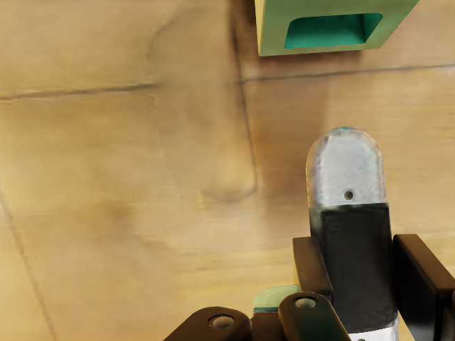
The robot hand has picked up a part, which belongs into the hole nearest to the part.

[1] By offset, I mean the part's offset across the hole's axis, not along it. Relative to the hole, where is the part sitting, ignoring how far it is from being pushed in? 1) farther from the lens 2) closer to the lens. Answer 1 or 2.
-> 1
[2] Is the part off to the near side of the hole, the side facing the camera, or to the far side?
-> far
